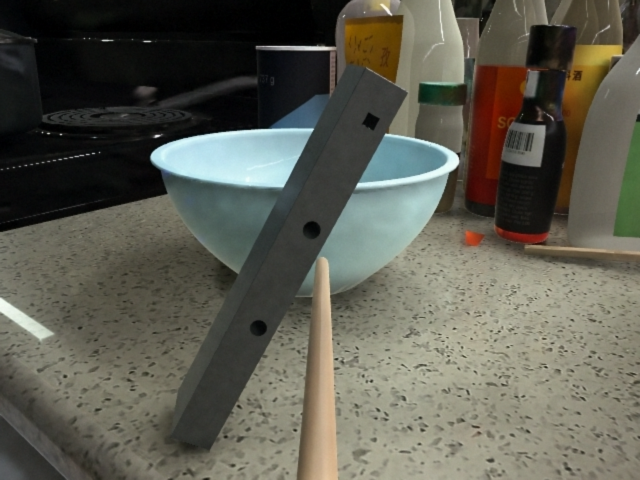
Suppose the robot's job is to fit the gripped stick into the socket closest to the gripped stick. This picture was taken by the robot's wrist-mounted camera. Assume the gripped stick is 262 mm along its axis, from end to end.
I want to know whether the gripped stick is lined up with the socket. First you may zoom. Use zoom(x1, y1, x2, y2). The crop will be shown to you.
zoom(250, 200, 380, 330)
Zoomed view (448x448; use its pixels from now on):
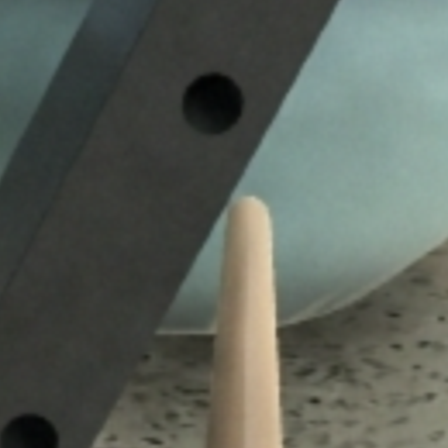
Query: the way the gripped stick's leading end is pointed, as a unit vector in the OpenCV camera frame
[0.01, -0.33, 0.94]
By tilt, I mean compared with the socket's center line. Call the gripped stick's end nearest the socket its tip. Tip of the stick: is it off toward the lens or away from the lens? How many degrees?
Away from the lens, 3.4°
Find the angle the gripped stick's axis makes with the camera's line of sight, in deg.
21.6
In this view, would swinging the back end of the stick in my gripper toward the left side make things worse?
Yes
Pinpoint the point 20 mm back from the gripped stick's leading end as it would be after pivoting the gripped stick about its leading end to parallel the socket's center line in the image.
(286, 308)
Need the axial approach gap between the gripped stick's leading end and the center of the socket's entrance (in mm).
24
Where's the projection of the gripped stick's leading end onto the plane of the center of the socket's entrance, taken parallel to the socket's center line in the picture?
(213, 119)
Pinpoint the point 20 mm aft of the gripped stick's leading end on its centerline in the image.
(246, 307)
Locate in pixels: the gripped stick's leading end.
(248, 209)
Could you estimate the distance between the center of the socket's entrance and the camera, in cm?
18.2 cm
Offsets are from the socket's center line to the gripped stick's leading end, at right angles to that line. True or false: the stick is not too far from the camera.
False
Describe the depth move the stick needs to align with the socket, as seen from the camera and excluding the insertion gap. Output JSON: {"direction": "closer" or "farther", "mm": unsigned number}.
{"direction": "closer", "mm": 1}
